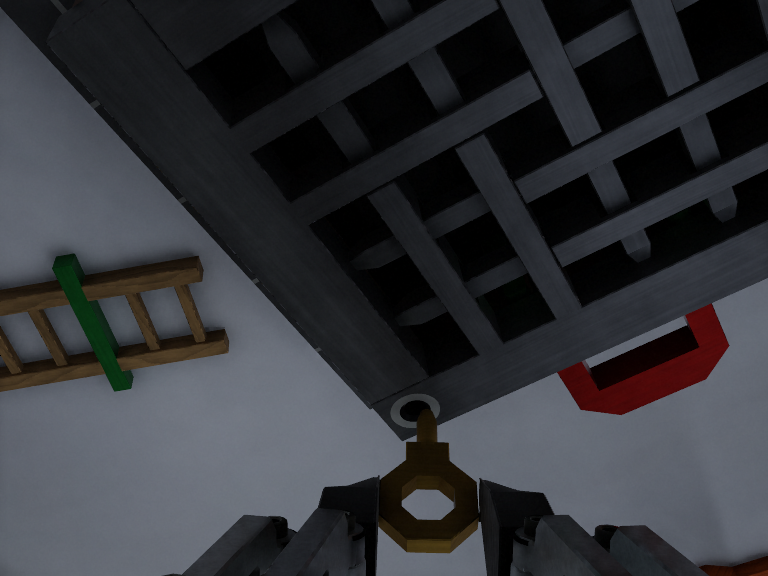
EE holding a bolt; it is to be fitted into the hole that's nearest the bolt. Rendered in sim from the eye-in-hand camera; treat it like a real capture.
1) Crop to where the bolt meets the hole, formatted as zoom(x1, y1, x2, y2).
zoom(360, 360, 490, 490)
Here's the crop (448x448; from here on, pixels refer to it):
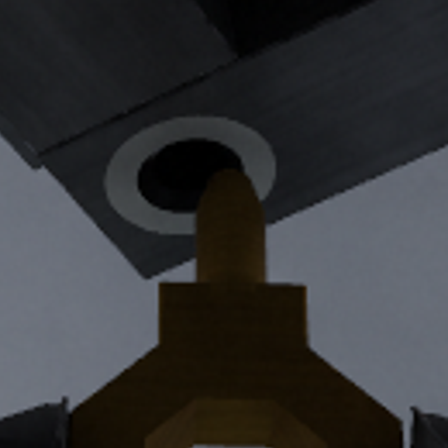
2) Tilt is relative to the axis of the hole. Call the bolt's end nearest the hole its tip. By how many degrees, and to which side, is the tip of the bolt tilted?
7° to the right
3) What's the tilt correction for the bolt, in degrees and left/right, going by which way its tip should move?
7° left
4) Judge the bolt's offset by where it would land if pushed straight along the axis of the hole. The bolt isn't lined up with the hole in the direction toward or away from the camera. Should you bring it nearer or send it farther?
Farther
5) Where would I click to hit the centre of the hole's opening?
[190, 176]
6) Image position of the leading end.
[229, 181]
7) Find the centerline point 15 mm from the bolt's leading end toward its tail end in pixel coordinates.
[231, 318]
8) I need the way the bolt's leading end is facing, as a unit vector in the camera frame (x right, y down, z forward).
[0.03, -0.63, 0.77]
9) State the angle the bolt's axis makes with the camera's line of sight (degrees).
48
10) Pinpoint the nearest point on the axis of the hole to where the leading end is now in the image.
[195, 205]
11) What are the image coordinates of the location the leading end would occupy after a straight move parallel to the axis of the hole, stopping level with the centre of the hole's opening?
[224, 152]
